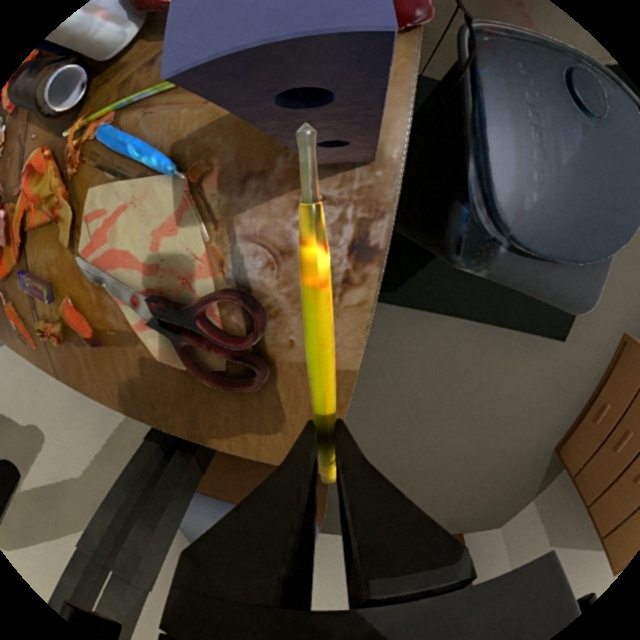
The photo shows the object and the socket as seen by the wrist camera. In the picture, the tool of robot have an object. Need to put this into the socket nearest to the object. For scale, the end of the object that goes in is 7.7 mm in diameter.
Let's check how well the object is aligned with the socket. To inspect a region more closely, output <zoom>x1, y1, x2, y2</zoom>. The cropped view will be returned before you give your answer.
<zoom>230, 40, 400, 210</zoom>
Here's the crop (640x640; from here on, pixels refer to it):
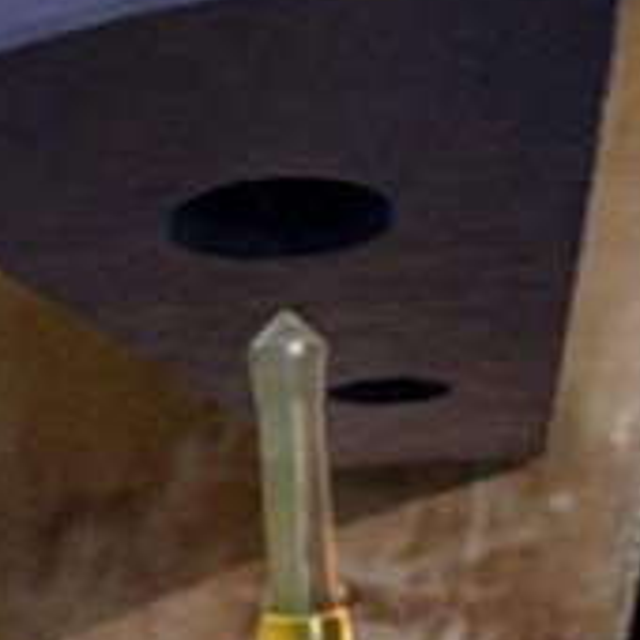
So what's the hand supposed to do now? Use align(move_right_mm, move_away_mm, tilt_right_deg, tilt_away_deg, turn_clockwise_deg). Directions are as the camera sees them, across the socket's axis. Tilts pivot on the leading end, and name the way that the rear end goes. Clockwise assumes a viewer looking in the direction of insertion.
align(0.1, -2.8, 0, -9, 0)
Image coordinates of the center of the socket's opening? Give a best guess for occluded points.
x=280, y=222
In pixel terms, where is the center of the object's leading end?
x=284, y=309
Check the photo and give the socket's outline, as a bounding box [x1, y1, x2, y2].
[163, 176, 398, 259]
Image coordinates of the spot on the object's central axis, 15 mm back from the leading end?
x=300, y=557
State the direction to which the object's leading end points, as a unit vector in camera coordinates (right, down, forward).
[-0.05, -0.84, -0.55]
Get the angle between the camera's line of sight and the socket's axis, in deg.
67°
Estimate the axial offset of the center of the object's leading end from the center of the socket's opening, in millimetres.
4.6 mm
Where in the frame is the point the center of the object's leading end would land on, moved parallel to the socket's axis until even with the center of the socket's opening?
x=280, y=239
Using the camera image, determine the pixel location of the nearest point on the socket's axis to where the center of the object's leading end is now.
x=285, y=294
